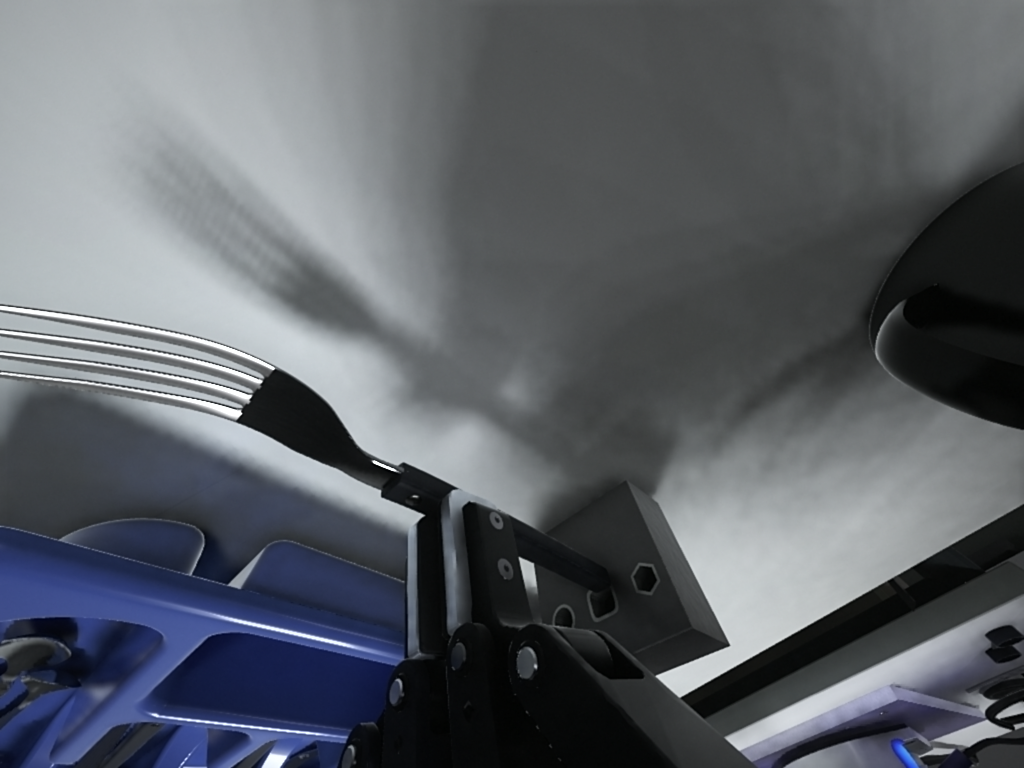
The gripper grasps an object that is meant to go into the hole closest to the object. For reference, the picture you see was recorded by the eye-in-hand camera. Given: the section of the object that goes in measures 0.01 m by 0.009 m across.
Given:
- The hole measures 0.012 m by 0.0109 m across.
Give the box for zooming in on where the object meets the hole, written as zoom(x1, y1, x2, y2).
zoom(530, 540, 640, 650)
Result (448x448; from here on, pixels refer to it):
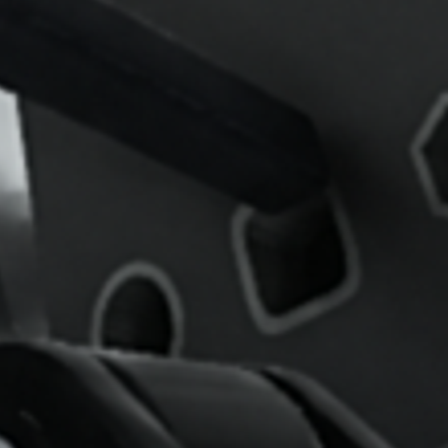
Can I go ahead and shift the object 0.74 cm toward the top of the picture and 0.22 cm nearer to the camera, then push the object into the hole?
No. That move goes the wrong way. Shift the object 0.74 cm toward the bottom of the picture and 0.22 cm nearer to the camera. Then push it straight in.
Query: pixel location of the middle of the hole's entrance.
[293, 247]
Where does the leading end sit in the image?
[290, 165]
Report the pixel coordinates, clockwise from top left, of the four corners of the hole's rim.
[237, 217], [321, 172], [354, 280], [264, 325]
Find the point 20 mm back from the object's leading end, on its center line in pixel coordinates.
[177, 112]
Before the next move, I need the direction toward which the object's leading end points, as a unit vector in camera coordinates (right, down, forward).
[0.71, 0.54, 0.46]
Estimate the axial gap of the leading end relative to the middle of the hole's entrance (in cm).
0.11 cm
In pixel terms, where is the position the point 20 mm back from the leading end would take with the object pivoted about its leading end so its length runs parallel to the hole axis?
[175, 109]
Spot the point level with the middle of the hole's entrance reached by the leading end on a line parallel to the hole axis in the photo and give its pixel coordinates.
[297, 168]
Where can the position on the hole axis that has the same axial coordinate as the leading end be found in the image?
[287, 245]
